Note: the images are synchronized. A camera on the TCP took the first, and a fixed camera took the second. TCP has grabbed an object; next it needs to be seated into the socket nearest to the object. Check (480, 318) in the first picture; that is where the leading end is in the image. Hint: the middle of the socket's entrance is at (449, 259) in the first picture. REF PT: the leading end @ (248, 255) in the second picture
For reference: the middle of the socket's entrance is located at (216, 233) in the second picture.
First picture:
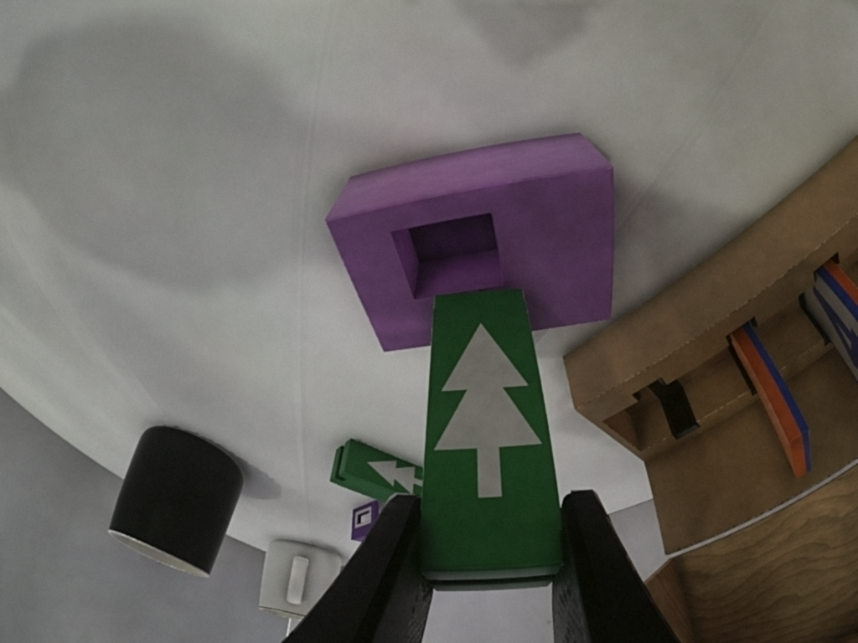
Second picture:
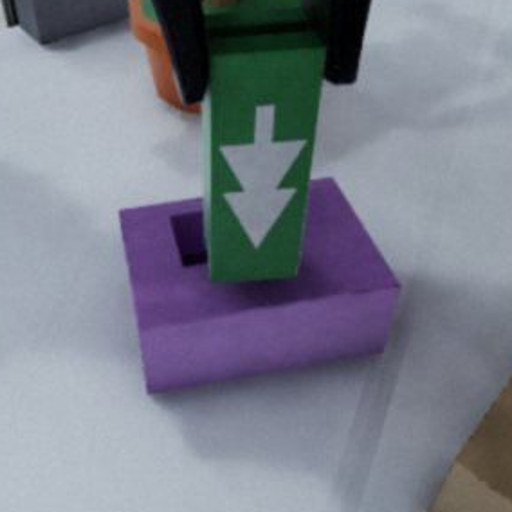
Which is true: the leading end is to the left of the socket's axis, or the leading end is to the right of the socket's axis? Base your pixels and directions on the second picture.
Right
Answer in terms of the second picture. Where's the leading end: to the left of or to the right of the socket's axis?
Right
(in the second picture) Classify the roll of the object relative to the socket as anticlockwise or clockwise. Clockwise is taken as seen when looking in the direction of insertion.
Clockwise
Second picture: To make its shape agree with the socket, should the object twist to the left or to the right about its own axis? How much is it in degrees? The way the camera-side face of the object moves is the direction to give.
6 degrees right
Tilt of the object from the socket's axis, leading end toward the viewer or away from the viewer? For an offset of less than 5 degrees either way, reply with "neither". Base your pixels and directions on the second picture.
neither
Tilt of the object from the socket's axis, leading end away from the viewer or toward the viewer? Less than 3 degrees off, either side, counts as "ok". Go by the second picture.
ok
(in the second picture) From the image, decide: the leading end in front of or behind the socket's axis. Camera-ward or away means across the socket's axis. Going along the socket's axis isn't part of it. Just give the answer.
In front
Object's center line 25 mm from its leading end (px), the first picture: (484, 388)
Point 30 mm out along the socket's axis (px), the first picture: (447, 336)
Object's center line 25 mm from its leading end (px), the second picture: (251, 188)
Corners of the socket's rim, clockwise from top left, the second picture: (169, 216), (247, 203), (268, 253), (182, 267)
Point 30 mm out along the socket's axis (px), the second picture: (216, 158)
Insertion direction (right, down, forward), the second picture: [0.07, 0.78, 0.63]
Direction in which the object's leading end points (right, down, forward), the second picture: [0.06, 0.77, 0.63]
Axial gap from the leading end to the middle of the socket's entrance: 6.5 mm
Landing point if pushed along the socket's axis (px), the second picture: (247, 270)
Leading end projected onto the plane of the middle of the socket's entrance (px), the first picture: (479, 304)
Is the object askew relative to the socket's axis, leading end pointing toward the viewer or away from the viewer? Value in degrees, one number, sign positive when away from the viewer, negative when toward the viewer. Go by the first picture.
0
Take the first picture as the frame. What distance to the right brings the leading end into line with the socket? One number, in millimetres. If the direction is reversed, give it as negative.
-8.0
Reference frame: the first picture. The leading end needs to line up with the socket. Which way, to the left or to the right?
Left
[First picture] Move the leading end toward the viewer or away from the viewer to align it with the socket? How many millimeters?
15.8 mm toward
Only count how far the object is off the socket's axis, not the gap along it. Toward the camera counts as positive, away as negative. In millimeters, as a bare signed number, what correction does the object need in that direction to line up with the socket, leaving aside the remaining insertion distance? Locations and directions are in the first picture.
15.8
